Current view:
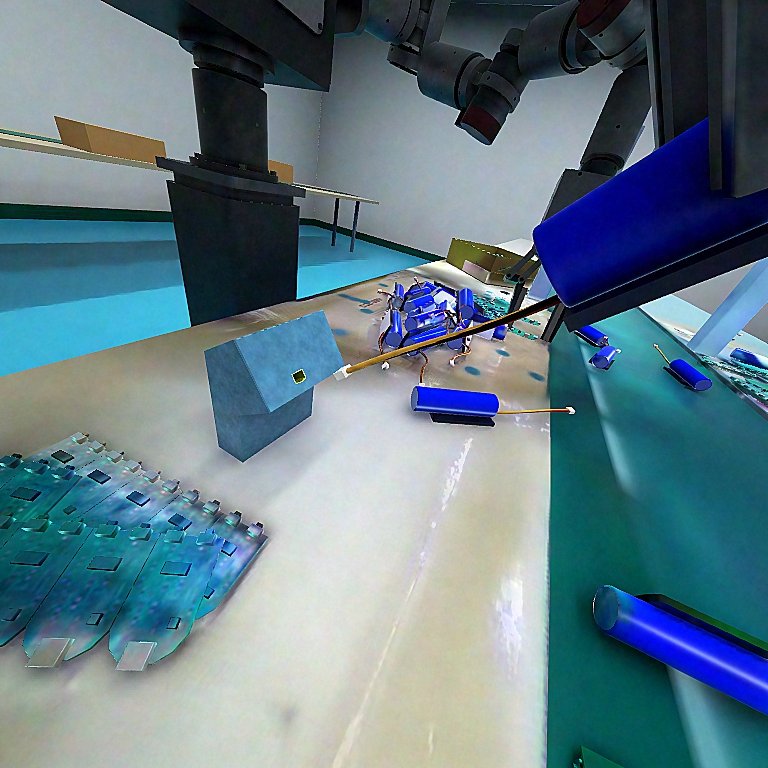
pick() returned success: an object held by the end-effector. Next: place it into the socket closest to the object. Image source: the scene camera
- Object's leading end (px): (339,374)
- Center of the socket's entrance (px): (299,376)
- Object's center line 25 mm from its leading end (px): (383,350)
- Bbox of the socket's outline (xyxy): [292, 369, 305, 382]
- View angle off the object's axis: 42.7°
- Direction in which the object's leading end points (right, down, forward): [-0.70, 0.30, 0.65]
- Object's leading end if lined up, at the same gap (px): (351,366)
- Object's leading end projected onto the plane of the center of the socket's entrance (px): (286,383)
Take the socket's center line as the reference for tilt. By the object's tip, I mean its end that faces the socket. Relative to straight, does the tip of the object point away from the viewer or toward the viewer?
away
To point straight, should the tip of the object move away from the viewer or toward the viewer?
toward
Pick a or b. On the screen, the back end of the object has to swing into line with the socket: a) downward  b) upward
a
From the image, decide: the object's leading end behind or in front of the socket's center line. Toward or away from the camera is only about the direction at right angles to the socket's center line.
In front
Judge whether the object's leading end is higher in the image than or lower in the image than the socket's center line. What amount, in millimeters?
2.2 mm lower
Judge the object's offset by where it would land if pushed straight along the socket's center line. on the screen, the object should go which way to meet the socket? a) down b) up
b
